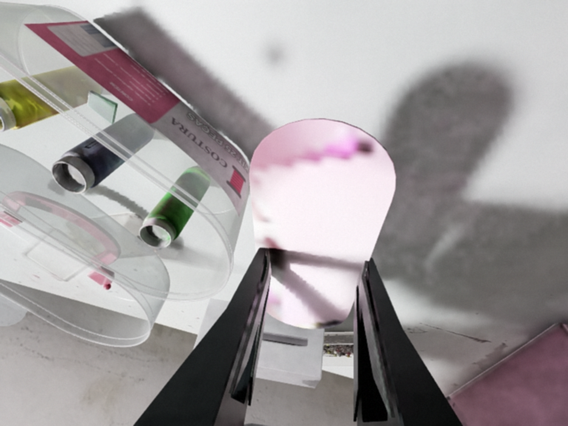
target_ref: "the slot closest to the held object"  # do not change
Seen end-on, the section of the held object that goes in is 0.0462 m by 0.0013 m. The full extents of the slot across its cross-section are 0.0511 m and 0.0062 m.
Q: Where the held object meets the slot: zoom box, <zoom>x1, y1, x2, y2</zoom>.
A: <zoom>130, 60, 450, 380</zoom>
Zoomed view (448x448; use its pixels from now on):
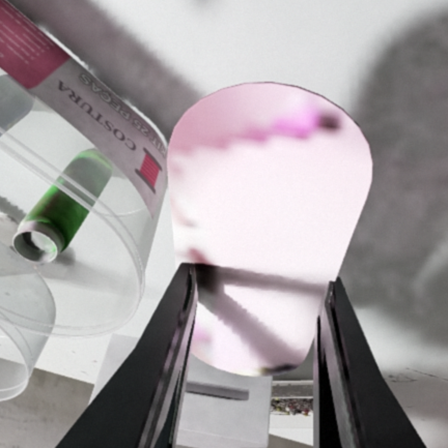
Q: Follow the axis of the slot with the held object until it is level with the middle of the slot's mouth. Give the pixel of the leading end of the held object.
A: (235, 391)
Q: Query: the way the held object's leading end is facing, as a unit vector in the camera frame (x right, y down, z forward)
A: [-0.02, 0.71, 0.70]
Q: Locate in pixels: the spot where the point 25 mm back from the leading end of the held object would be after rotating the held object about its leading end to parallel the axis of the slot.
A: (243, 351)
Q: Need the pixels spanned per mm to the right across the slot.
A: 2.1
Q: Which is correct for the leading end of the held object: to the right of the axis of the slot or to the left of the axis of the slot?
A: right
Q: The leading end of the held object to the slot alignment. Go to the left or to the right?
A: left
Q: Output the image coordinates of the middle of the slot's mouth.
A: (195, 387)
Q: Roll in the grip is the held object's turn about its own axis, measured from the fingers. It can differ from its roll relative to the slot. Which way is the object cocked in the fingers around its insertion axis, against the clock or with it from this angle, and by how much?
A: With the clock, 3°
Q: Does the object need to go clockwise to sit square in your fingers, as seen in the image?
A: No
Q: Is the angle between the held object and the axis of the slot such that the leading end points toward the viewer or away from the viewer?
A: toward
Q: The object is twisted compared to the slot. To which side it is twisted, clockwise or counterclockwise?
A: Clockwise
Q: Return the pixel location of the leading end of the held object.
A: (239, 373)
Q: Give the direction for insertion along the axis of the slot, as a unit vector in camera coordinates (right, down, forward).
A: [-0.02, 0.63, 0.78]
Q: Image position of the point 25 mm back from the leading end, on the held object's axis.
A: (242, 344)
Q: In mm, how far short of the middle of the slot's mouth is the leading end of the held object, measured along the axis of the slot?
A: 26.6 mm
